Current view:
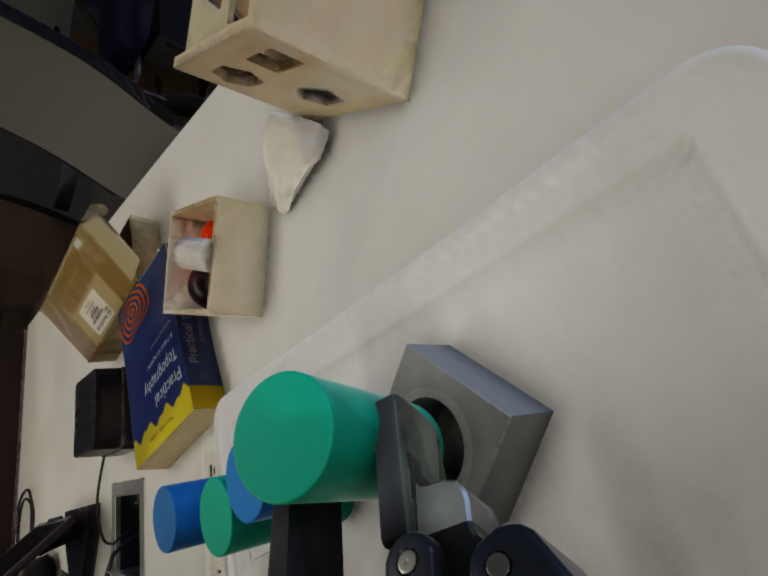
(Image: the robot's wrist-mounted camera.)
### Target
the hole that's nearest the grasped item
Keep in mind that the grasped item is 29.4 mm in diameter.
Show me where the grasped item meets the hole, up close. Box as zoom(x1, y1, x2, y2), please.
zoom(170, 176, 570, 576)
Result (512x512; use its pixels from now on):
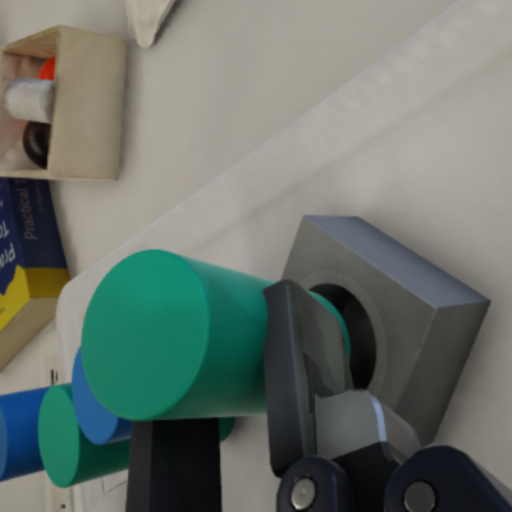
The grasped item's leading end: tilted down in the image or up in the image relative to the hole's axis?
Down
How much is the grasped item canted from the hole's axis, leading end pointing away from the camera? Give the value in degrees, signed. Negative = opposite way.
19
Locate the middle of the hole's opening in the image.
[330, 343]
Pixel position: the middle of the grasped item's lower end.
[296, 349]
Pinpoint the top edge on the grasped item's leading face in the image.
[291, 290]
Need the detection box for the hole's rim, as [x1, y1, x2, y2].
[289, 283, 375, 405]
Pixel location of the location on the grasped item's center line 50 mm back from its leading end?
[172, 335]
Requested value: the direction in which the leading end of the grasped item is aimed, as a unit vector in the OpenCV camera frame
[0.50, 0.31, 0.81]
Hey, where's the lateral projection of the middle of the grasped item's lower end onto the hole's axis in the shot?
[297, 348]
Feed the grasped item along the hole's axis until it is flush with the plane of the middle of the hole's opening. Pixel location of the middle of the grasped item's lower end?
[329, 344]
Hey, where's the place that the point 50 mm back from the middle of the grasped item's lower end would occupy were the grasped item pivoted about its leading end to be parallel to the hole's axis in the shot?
[117, 378]
